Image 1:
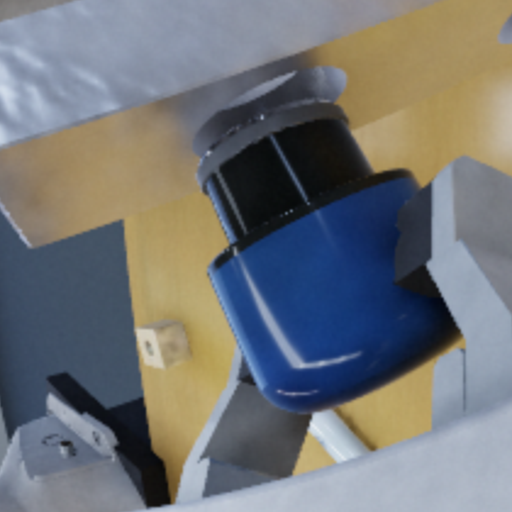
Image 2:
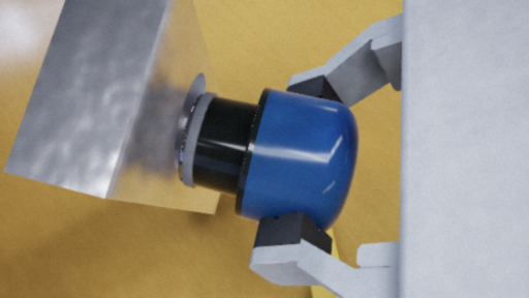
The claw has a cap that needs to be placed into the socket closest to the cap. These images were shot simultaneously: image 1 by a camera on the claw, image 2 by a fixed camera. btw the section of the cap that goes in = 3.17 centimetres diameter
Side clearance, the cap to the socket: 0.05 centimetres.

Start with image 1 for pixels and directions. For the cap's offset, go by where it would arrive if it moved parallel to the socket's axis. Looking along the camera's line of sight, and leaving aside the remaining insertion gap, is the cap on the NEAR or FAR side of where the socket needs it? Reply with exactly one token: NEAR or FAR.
FAR
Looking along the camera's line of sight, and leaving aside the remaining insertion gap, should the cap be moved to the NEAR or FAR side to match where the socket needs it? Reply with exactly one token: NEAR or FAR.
NEAR
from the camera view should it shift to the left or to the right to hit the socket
to the right
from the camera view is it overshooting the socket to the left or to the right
to the left
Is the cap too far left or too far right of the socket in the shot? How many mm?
Left, 3 mm
